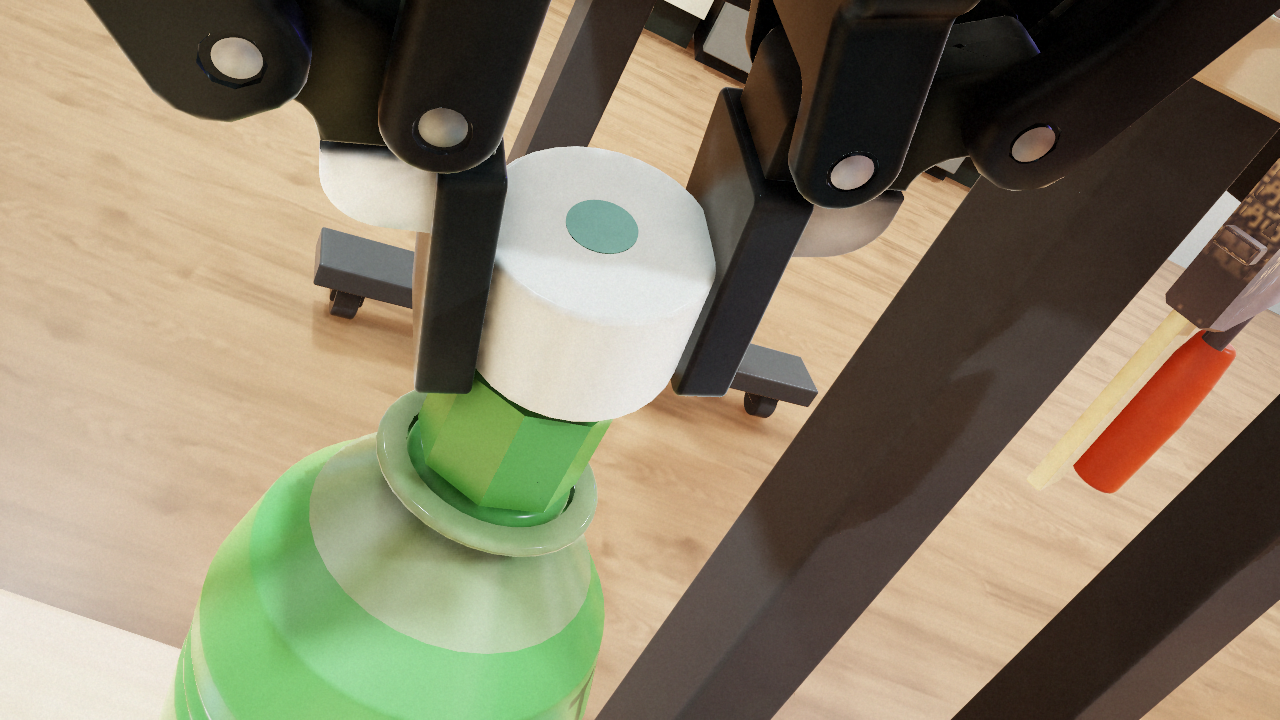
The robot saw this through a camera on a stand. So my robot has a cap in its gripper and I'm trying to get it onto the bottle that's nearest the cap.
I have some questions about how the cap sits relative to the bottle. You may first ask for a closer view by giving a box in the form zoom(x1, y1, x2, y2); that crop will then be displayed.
zoom(380, 200, 760, 580)
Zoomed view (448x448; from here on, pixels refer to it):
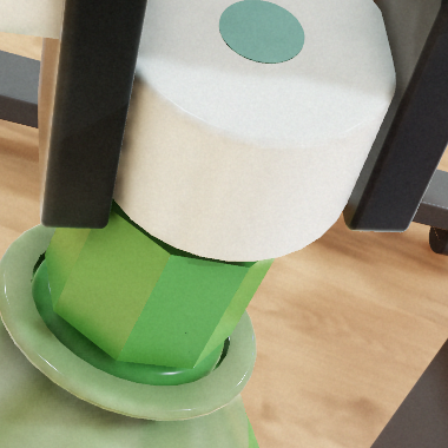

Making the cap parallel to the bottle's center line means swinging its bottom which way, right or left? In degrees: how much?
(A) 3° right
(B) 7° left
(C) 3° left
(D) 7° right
B

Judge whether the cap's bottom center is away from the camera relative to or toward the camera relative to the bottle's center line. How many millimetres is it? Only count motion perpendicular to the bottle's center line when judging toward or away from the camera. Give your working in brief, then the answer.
Bottom at (224, 157), bottle at (190, 193)
Gap along the axis ≈ 5.0 mm
Pushed straight on, it lands at (207, 189)
Its miss has a component of 10.9 px away from the camera
Scale that way ≈ 4.71 px/mm
Offset = 10.9 / 4.71 = 2.3 mm
Answer: Away, 2.3 mm

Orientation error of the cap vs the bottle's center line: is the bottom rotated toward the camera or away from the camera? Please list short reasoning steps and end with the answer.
If it were straight, the cap would be seen about 59° from end-on
It's seen about 41° from end-on
Its back end leans 59 - 41 = 18° toward the camera, so its bottom points away from the camera
Answer: Away

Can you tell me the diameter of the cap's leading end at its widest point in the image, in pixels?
260 px

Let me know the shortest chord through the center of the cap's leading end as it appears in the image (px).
196 px

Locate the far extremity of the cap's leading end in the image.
(262, 72)

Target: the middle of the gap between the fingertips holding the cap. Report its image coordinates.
(219, 164)

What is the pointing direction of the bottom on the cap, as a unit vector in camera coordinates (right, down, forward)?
[-0.24, 0.61, 0.76]

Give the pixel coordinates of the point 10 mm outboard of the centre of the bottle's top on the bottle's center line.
(224, 126)

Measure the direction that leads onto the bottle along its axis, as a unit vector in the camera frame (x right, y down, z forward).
[-0.43, 0.75, 0.51]

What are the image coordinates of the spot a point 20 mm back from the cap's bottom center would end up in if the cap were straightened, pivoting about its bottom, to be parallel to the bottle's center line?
(298, 15)
